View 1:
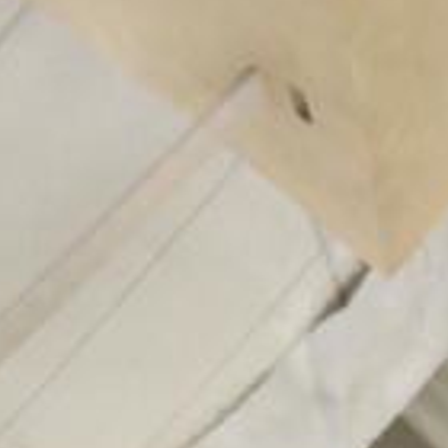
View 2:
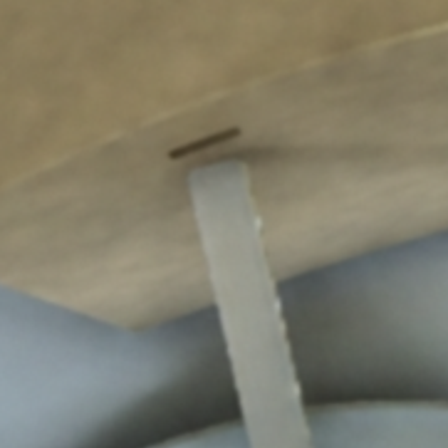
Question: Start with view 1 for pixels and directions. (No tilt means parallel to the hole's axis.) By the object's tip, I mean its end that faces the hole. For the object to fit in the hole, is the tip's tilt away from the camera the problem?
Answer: Yes

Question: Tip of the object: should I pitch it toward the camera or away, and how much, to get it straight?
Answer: Toward, 5°

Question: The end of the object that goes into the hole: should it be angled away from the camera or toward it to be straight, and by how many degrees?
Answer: Toward the camera, 5°

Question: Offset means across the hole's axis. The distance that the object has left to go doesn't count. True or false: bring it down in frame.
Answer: True

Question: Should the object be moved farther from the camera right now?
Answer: No

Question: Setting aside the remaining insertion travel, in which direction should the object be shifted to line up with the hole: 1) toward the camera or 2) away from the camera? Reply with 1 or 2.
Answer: 1

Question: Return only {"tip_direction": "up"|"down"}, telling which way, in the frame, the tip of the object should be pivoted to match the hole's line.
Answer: {"tip_direction": "up"}

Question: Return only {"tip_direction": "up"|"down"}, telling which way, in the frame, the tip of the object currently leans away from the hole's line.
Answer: {"tip_direction": "down"}
